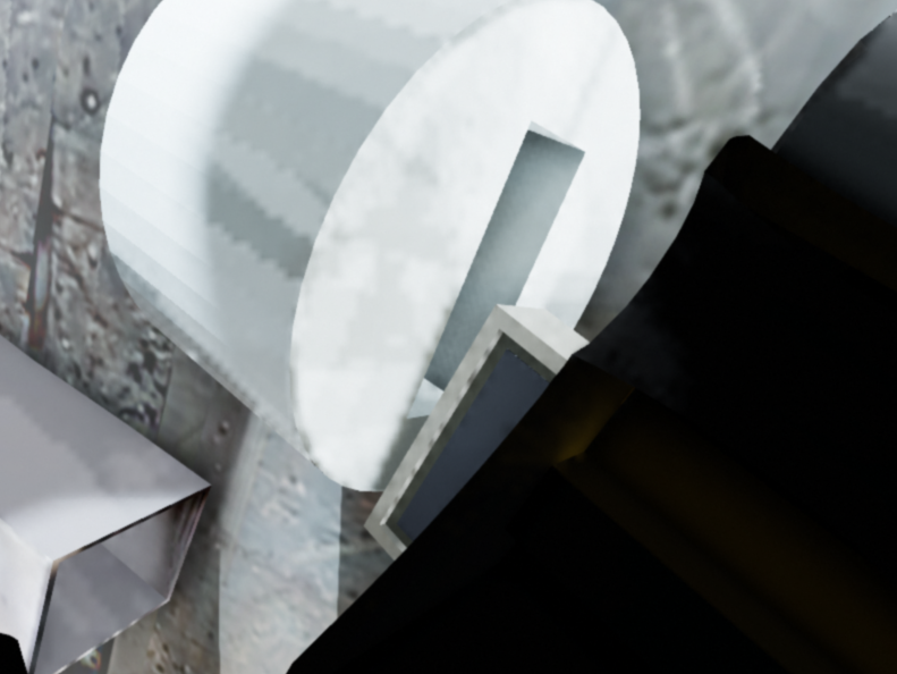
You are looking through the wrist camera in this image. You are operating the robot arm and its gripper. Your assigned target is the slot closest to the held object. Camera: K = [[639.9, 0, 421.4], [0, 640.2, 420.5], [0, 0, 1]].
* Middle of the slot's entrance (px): [494, 287]
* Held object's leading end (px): [451, 421]
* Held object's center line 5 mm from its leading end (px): [474, 442]
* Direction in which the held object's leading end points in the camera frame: [-0.65, -0.63, 0.42]
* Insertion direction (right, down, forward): [-0.71, -0.52, 0.47]
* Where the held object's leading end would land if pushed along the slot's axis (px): [429, 405]
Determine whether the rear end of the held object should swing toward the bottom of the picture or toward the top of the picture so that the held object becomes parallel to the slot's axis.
Up
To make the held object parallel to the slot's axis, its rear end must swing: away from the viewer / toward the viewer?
Toward
